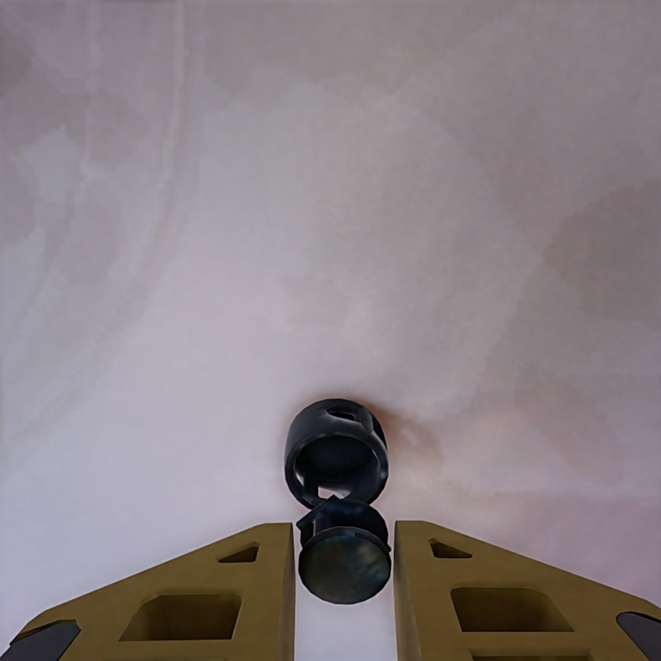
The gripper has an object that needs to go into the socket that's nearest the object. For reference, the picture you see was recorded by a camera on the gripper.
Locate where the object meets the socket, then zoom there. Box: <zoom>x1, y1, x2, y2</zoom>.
<zoom>240, 350, 510, 620</zoom>
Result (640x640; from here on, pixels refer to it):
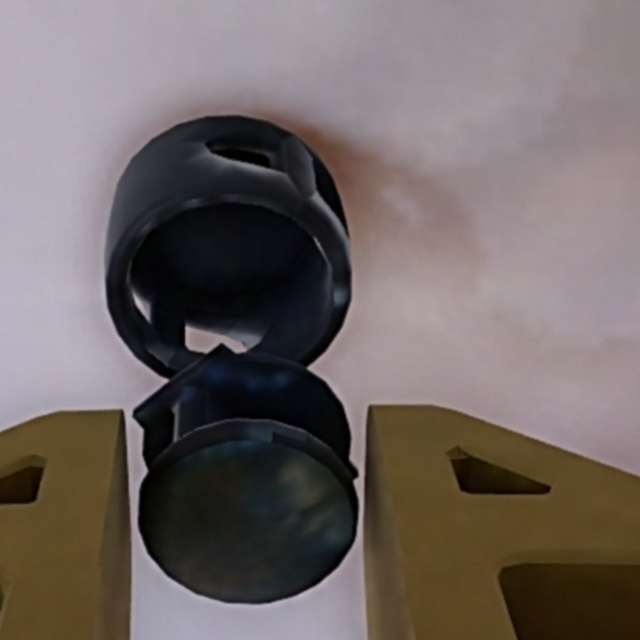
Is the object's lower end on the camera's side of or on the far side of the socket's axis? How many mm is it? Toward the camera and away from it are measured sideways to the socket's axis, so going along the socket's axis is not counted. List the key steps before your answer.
Leading end at (246, 436), socket at (229, 294)
Gap along the axis ≈ 5.0 mm
Pushed straight in, it lands at (243, 386)
Its miss has a component of 92.6 px away from the camera
Scale that way ≈ 12.84 px/mm
Offset = 92.6 / 12.84 = 7.2 mm
Final answer: far side, 7.2 mm
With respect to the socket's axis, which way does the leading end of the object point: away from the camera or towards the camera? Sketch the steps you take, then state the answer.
If it were straight, the object would be seen about 39° from end-on
It's seen about 40° from end-on
Its back end leans 40 - 39 = 1° away from the camera, so its leading end points towards the camera
Final answer: towards
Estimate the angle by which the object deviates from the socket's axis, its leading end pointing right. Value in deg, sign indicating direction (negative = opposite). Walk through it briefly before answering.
Leading end at (246, 436)
10 mm back along its center line: (249, 554)
If it were straight, that would be at (252, 550)
The difference has a component of 3.6 px left
At about 17.49 px/mm, that's 3.6 / 17.49 = 0.2 mm
Its back end leans asin(0.2 / 10) = 1° that way, so its leading end points right
Final answer: 1
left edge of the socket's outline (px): (125, 299)
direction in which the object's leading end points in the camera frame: [0.00, -0.38, 0.93]
